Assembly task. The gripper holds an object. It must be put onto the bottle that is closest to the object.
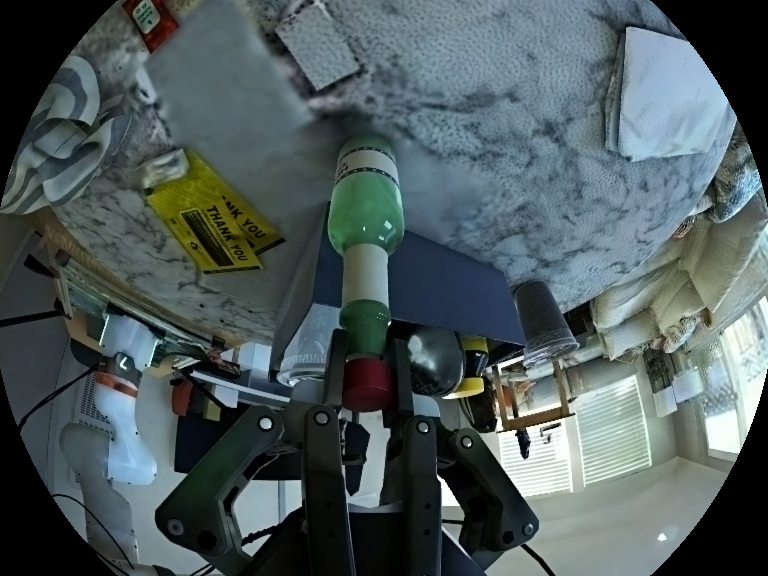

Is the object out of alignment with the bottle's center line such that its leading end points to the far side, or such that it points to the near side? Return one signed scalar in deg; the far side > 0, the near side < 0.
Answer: 20
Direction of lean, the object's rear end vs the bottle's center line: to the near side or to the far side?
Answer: near side
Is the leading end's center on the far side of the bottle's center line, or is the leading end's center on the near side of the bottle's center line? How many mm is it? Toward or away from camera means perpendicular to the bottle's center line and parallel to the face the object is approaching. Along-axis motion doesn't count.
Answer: 0 mm
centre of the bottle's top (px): (365, 358)
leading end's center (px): (364, 373)
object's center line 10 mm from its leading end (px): (364, 391)
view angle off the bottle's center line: 72 degrees
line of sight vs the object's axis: 55 degrees
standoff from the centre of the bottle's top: 7 mm
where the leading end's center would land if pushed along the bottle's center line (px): (364, 358)
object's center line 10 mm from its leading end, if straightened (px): (365, 394)
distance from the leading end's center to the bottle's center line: 0 mm
